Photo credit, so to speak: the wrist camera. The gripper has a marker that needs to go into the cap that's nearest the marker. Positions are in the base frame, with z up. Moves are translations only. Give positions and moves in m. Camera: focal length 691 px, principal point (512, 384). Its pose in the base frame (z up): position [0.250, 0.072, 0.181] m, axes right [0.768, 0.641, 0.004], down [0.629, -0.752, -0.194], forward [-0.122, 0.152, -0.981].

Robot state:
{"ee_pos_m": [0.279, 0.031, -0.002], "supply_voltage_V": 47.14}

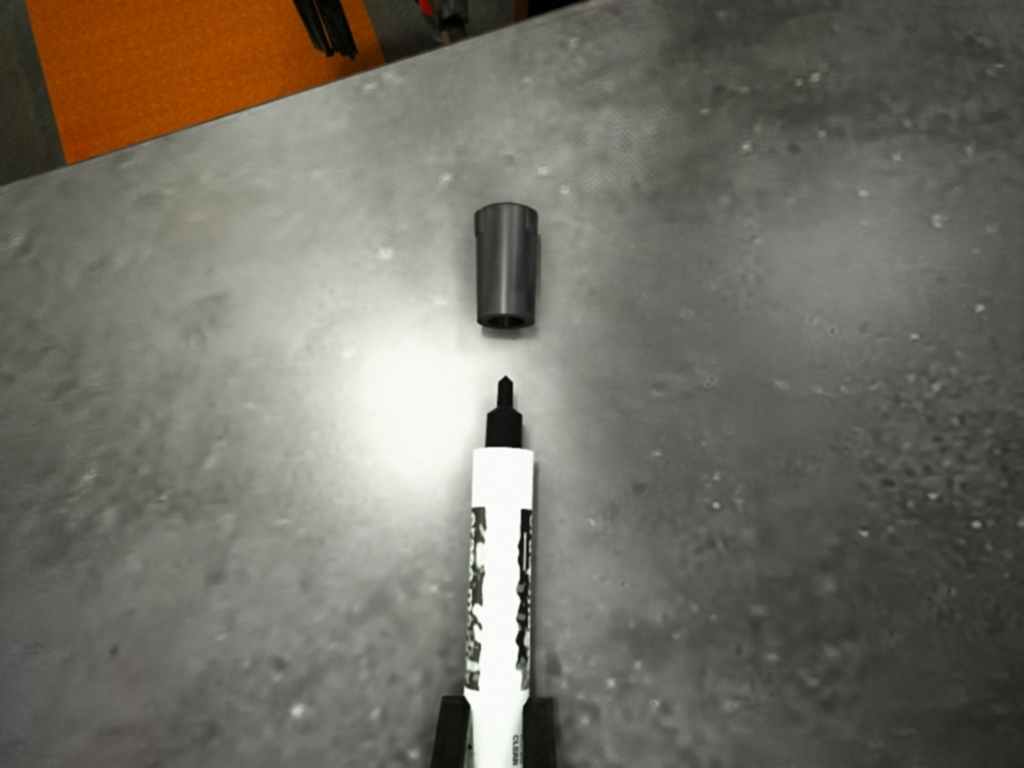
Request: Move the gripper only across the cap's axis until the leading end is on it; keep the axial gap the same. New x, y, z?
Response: [0.279, 0.031, -0.004]

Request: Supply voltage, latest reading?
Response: 47.14 V
